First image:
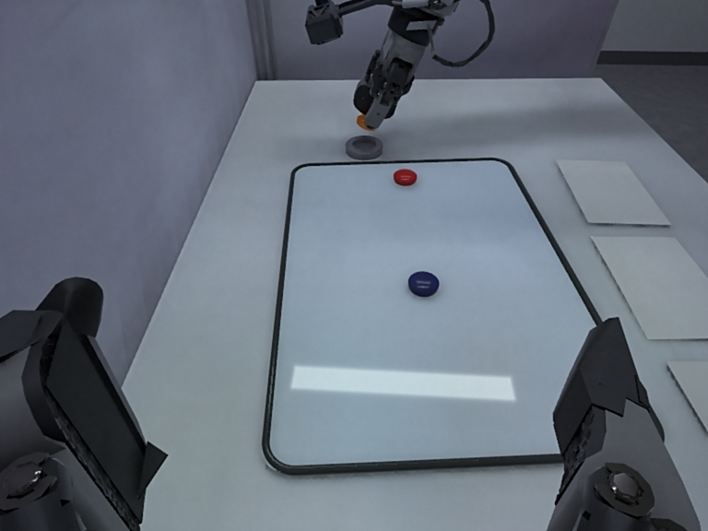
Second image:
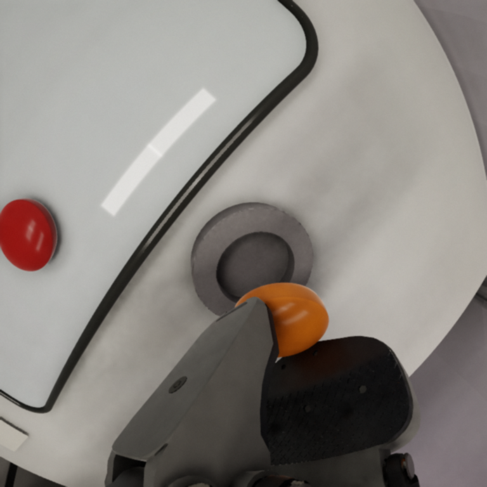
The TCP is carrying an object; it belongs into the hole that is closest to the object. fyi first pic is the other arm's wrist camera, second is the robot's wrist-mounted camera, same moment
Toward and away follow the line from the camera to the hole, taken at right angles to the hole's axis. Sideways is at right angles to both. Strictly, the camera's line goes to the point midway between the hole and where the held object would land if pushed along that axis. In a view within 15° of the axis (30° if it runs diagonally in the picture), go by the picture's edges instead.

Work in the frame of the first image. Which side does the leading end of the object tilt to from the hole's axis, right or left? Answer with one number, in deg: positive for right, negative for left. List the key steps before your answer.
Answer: Leading end at (366, 125)
10 mm back along its center line: (368, 118)
If it were straight, that would be at (366, 118)
The difference has a component of 2.5 px right
At about 0.74 px/mm, that's 2.5 / 0.74 = 3.4 mm
Its rear end leans asin(3.4 / 10) = 20° that way, so its leading end points left
So: -20
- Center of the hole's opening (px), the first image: (364, 144)
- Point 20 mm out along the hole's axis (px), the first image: (364, 130)
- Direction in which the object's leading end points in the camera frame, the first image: [-0.33, 0.70, 0.63]
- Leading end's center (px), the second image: (277, 314)
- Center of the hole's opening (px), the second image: (257, 271)
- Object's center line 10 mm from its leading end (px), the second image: (281, 340)
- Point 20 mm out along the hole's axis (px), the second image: (274, 296)
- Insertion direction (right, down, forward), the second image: [-0.25, -0.34, 0.91]
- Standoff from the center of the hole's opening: 28.5 mm
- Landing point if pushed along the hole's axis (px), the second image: (252, 274)
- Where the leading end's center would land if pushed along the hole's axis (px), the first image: (365, 144)
